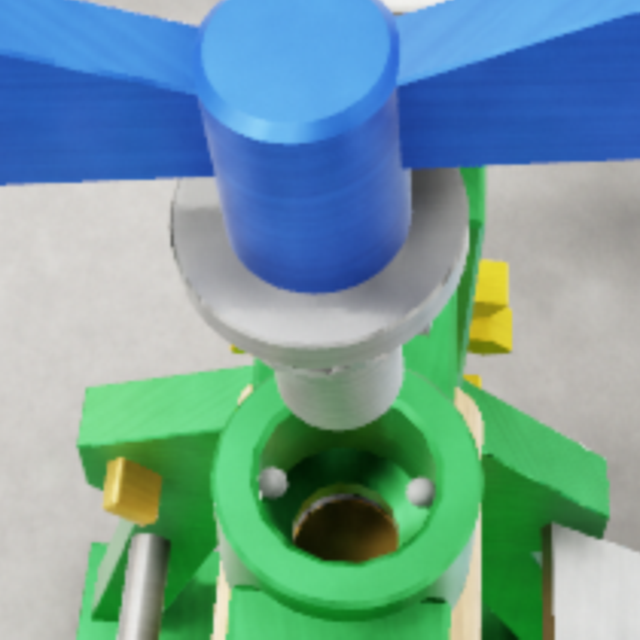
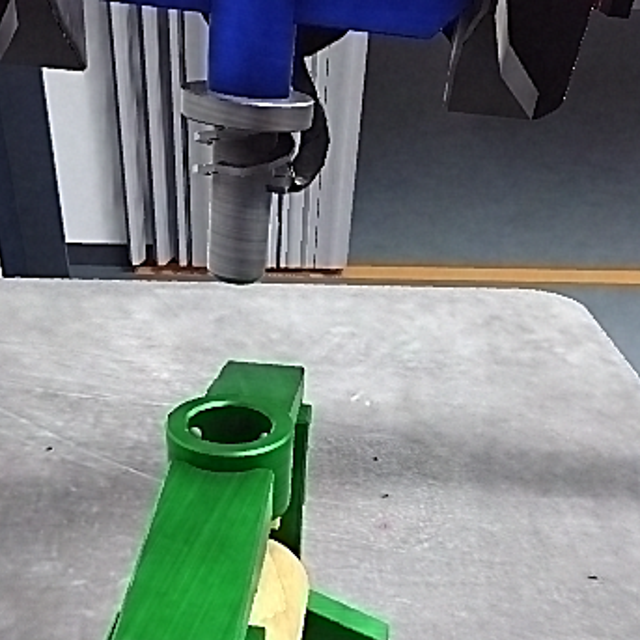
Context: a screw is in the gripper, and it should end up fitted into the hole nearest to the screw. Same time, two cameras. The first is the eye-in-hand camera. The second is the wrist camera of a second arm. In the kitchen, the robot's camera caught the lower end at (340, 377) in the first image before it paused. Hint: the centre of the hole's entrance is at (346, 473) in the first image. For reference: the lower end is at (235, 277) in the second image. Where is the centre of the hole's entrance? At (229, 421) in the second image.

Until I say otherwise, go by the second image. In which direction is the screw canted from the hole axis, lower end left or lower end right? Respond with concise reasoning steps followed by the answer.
Lower end at (235, 277)
30 mm back along its center line: (248, 94)
If it were straight, that would be at (236, 94)
The difference has a component of 12.0 px right
At about 5.57 px/mm, that's 12.0 / 5.57 = 2.2 mm
Its top leans asin(2.2 / 30) = 4° that way, so its lower end points left
Answer: Left
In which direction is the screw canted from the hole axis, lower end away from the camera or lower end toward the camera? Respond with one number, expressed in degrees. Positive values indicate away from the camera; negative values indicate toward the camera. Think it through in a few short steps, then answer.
If it were straight, the screw would be seen about 73° from end-on
It's seen about 74° from end-on
Its top leans 74 - 73 = 1° away from the camera, so its lower end points toward the camera
Answer: -1
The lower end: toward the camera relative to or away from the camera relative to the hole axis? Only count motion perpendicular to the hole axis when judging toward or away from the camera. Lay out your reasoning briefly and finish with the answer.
The second image: lower end at (235, 277), hole at (229, 421)
The first image: lower end at (340, 377), hole at (346, 473)
Let g be the gap along the axis, d the offset away from the second image's camera, and s the offset to the right in the second image
s ≈ 1.3 mm
In the second image it looks 27.9 mm out along the axis: 0.9 g + 0.43 d = 27.9
In the first image it looks 8.8 mm out along the axis: 0.41 g - 0.91 d - 0.12 s = 8.8
Solving: g = 29.4 mm, d = 3.4 mm
Answer: Away
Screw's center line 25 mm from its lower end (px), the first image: (322, 245)
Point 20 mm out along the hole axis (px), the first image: (349, 390)
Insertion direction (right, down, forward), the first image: [0.01, 0.60, 0.80]
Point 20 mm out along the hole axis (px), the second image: (229, 331)
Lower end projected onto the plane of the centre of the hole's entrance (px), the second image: (235, 415)
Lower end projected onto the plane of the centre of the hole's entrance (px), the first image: (337, 502)
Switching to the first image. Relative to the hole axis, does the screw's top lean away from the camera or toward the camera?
Toward
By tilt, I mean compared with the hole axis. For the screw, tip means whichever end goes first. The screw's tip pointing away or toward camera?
away
